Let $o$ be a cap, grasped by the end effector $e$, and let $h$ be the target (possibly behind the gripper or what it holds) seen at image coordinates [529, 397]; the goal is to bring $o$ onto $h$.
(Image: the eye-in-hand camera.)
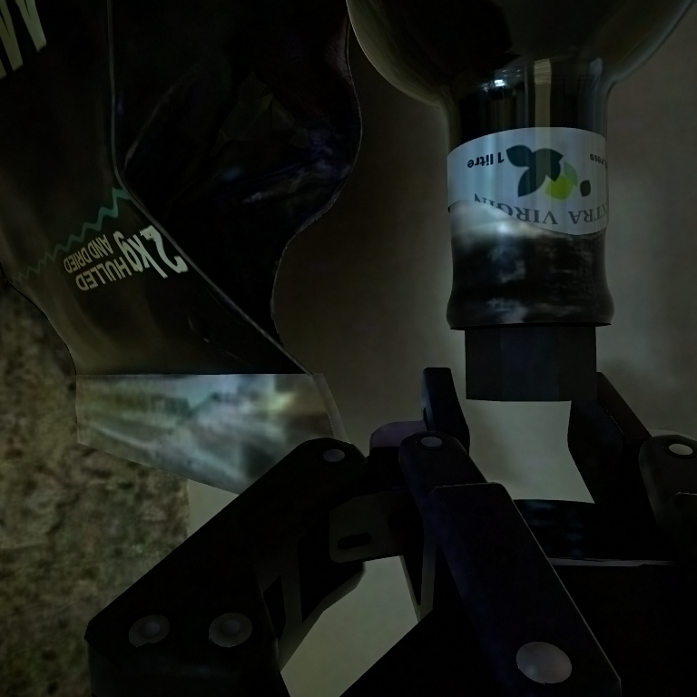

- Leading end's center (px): (541, 512)
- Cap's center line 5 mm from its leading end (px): (542, 538)
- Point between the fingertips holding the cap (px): (509, 404)
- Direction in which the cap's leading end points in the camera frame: [0.06, -0.93, 0.36]
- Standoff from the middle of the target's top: 23 mm
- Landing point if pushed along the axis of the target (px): (538, 398)
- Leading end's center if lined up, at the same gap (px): (532, 508)
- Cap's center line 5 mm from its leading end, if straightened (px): (541, 537)
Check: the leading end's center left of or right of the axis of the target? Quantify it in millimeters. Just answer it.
2 mm right
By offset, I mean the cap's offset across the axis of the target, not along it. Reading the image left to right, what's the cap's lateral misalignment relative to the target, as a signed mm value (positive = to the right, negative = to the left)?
+2 mm
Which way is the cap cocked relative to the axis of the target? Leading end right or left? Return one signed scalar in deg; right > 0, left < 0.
-1
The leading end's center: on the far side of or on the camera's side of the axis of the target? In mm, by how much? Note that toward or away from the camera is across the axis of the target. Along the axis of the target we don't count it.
Hard to tell from this view: somewhere between 13 mm to the camera's side and 3 mm to the far side. I'd look again from closer, or from another side.
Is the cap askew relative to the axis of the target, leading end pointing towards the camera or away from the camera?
Away
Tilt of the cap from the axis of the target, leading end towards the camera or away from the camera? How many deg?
21° away
